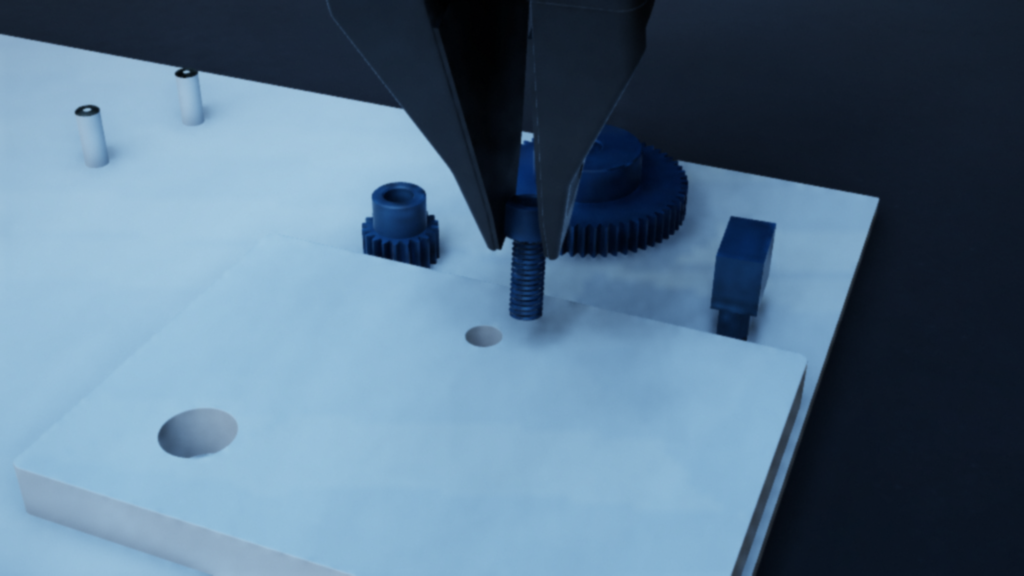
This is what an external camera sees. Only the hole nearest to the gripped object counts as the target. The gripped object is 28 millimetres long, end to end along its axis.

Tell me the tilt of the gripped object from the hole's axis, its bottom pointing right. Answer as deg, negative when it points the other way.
-2
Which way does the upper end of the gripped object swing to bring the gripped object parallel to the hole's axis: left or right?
Left
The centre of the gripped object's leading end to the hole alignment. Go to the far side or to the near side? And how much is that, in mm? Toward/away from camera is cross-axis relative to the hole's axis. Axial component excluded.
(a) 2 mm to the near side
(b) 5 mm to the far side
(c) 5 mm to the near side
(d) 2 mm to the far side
b
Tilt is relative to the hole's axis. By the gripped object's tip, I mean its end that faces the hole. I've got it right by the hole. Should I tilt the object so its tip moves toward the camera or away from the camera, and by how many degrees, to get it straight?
Tip away from the camera, 12°
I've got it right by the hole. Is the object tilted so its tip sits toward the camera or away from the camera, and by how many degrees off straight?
Tip toward the camera, 12°
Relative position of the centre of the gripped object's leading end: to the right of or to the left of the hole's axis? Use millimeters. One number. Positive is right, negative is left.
10
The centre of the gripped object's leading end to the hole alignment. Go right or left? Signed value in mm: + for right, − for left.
-10
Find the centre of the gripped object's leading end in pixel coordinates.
[525, 314]
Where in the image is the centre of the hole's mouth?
[483, 335]
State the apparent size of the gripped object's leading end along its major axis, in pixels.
34 px
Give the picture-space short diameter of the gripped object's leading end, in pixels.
13 px
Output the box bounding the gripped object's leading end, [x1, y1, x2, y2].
[508, 307, 542, 320]
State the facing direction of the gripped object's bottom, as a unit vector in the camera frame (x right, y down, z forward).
[-0.05, 0.93, 0.36]
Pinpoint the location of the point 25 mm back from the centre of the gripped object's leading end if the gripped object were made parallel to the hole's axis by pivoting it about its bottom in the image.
[526, 223]
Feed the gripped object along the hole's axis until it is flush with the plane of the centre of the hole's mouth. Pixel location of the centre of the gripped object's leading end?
[525, 347]
